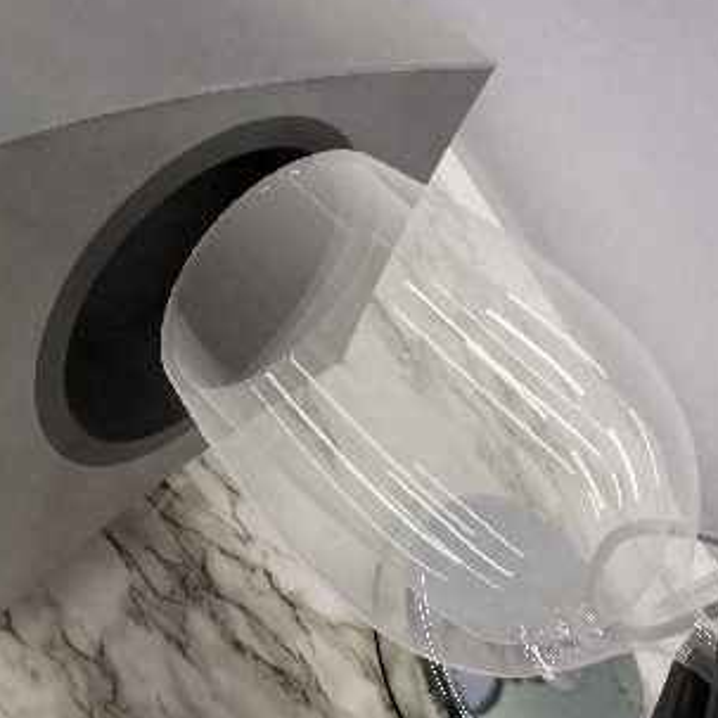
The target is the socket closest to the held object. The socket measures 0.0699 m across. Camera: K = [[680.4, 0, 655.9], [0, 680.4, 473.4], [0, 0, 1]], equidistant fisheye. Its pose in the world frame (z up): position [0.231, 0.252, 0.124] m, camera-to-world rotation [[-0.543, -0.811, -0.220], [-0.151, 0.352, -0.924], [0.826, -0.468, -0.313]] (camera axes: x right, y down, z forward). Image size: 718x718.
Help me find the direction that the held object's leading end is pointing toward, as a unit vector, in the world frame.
[0.95, -0.05, -0.30]

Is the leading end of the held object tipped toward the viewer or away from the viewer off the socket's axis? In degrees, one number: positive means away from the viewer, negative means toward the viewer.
3

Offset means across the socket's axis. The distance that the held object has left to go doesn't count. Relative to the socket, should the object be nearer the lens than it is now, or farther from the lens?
Nearer

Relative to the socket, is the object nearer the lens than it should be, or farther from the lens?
Farther

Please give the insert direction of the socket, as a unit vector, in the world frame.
[0.96, 0.00, -0.28]

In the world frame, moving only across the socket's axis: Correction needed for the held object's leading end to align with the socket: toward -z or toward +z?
-z

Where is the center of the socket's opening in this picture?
(210, 303)

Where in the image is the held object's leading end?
(280, 278)

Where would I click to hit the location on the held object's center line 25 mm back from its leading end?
(362, 355)

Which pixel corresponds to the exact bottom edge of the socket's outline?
(103, 441)

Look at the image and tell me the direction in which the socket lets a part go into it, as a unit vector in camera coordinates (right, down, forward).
[-0.75, -0.65, -0.13]

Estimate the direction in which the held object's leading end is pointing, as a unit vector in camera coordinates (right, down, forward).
[-0.76, -0.65, -0.07]

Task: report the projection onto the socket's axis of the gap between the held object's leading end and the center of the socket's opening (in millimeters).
7.0

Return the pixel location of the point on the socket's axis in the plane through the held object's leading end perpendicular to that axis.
(231, 324)

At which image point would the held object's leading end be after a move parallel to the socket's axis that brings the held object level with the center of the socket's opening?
(259, 258)
